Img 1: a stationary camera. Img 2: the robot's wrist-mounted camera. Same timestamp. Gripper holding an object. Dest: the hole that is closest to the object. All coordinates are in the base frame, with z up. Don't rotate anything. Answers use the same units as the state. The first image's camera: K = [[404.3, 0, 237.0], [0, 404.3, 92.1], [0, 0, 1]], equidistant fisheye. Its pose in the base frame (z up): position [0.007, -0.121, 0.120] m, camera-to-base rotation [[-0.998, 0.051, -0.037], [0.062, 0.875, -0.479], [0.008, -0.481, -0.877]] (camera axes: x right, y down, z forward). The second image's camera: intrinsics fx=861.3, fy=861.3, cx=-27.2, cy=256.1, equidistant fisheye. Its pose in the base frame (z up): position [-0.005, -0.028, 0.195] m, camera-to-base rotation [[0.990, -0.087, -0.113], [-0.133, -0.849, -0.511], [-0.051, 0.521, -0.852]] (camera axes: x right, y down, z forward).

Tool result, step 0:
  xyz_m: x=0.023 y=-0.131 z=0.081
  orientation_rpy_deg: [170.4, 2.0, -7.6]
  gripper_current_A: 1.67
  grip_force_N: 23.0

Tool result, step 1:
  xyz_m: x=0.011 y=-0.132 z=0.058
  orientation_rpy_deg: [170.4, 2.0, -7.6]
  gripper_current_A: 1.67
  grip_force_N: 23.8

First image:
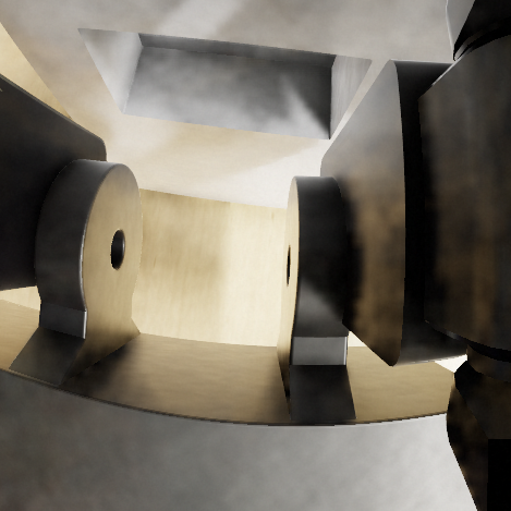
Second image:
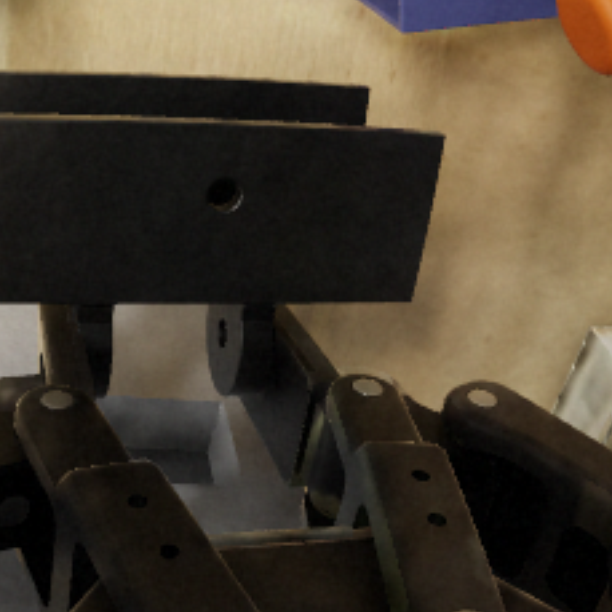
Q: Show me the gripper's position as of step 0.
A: x=0.023 y=-0.131 z=0.081
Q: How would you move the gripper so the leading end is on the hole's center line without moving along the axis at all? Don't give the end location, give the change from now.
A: x=0.000 y=0.000 z=0.002
